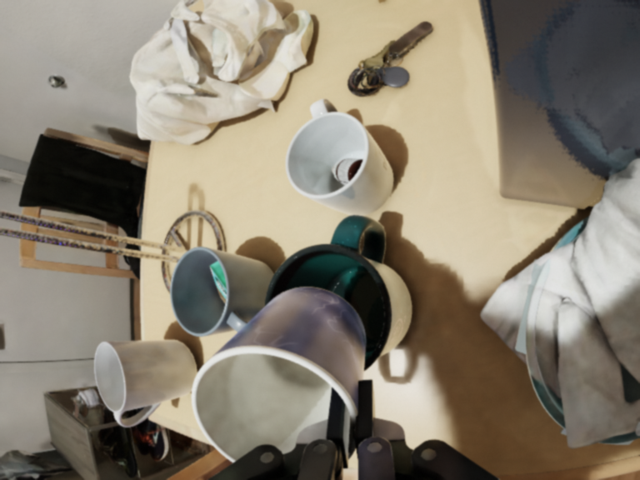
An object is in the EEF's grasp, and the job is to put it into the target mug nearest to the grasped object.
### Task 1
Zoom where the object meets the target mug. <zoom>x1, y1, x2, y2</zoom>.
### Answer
<zoom>150, 190, 440, 480</zoom>
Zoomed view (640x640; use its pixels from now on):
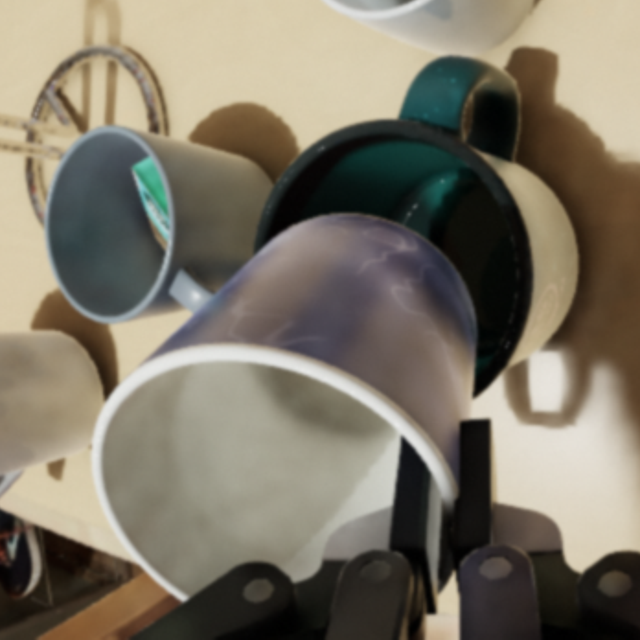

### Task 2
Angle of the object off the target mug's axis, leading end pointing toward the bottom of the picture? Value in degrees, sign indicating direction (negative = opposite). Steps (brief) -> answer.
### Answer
Leading end at [354, 329]
50 mm back along its center line: [315, 411]
If it were straight, that would be at [256, 351]
The difference has a component of 68.4 px toward the bottom of the picture
At about 3.95 px/mm, that's 68.4 / 3.95 = 17.3 mm
Its tail end leans asin(17.3 / 50) = 20° that way, so its leading end points toward the top of the picture
Final answer: -20

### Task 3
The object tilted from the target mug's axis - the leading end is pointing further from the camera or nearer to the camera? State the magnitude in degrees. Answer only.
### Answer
further, 14 degrees

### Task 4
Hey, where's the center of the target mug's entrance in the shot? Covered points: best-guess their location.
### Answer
[377, 273]

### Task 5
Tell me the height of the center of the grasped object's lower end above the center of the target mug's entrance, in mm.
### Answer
17.3 mm

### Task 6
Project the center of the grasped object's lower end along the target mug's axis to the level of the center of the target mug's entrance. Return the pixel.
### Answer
[380, 322]
